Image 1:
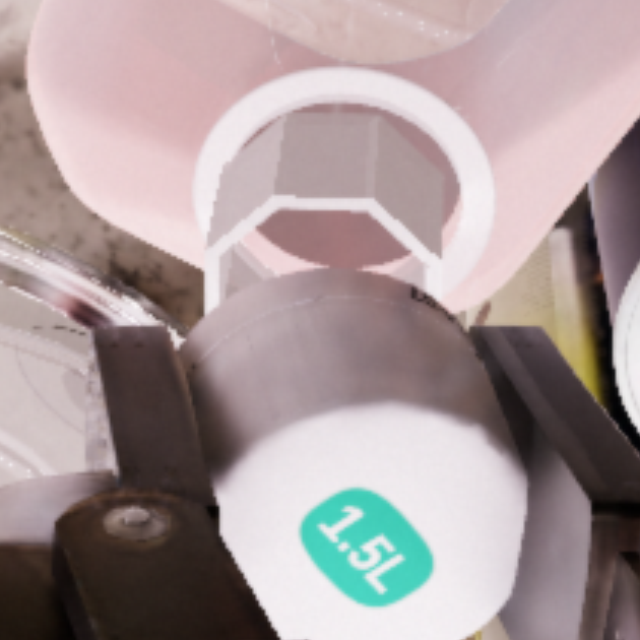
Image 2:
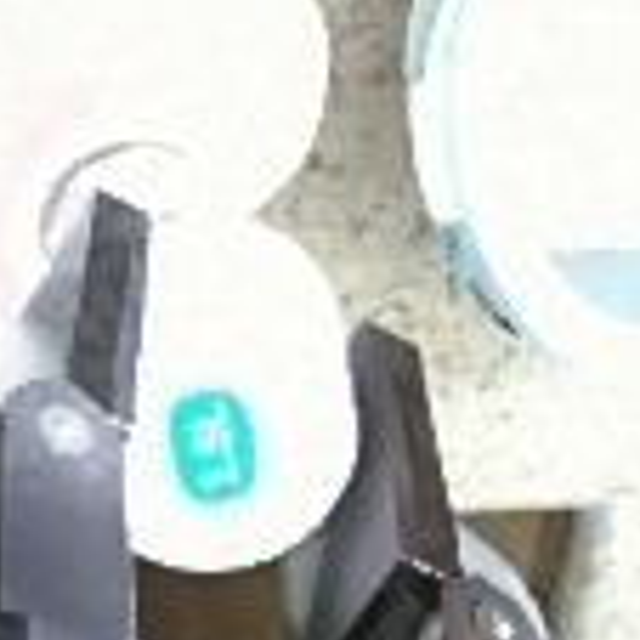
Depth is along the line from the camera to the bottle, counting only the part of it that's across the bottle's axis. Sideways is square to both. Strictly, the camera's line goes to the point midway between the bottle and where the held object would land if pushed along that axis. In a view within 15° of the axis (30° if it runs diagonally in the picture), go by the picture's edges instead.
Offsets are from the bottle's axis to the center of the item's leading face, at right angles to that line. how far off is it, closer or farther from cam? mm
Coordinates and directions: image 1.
farther, 2.5 mm

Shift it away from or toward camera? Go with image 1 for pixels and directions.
Toward

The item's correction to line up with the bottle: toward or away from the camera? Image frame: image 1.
Toward

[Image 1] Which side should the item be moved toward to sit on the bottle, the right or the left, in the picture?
left

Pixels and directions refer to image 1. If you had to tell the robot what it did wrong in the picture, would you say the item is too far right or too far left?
I'd say it's too far right.

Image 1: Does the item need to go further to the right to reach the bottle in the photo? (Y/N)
N

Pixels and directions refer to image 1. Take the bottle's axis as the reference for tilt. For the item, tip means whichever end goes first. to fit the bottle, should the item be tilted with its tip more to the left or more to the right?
right

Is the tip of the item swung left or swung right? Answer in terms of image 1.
It's swung left.

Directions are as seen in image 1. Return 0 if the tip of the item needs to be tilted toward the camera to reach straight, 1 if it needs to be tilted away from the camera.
0

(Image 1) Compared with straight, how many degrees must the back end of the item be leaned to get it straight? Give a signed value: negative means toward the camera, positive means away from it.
+5°
